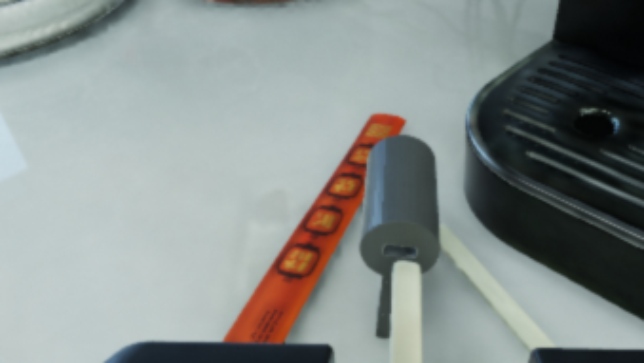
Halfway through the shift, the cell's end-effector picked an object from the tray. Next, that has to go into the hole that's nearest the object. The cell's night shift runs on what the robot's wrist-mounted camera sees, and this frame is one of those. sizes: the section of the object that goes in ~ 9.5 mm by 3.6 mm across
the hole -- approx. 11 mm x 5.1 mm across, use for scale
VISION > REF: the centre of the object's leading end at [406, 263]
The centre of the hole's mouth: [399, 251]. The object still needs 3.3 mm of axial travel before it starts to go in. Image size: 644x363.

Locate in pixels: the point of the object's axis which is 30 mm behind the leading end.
[406, 341]
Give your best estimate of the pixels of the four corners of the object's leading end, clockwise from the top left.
[394, 258], [420, 261], [418, 267], [392, 265]
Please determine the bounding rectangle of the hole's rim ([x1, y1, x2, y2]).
[382, 244, 417, 258]
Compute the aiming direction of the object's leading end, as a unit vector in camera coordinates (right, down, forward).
[0.03, -0.72, 0.69]
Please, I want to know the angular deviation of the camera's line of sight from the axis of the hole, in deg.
45°
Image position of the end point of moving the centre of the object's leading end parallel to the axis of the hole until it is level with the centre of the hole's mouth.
[406, 256]
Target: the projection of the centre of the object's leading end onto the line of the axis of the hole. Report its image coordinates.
[399, 258]
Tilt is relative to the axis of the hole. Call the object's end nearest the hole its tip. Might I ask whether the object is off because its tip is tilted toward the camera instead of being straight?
Yes
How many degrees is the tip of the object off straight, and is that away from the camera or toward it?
6°, toward the camera
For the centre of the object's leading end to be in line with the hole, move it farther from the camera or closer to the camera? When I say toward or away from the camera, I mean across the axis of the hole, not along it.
Closer
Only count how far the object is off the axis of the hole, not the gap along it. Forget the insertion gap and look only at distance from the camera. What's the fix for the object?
Move it toward the camera.
